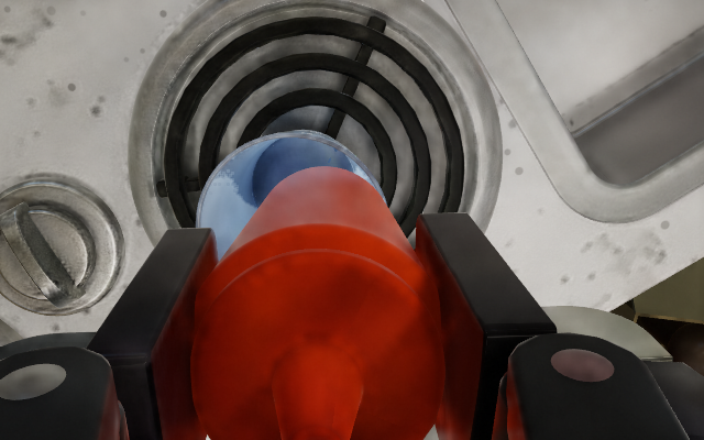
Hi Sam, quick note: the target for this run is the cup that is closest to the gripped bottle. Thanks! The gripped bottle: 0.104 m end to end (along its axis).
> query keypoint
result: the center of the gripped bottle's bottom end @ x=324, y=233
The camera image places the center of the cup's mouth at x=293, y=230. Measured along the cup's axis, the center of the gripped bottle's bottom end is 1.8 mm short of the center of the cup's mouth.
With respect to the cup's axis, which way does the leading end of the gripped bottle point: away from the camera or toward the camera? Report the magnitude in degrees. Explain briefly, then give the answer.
Leading end at x=324, y=233
50 mm back along its center line: x=322, y=289
If it were straight, that would be at x=318, y=314
The difference has a component of 24.5 px toward the camera
At about 5.47 px/mm, that's 24.5 / 5.47 = 4.5 mm
Its rear end leans asin(4.5 / 50) = 5° that way, so its leading end points away from the camera
So: away, 5°
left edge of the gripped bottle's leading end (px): x=257, y=222
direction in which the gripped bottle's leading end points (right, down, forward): [-0.03, -0.17, 0.98]
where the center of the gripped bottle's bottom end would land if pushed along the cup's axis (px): x=324, y=231
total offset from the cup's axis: 7.7 mm
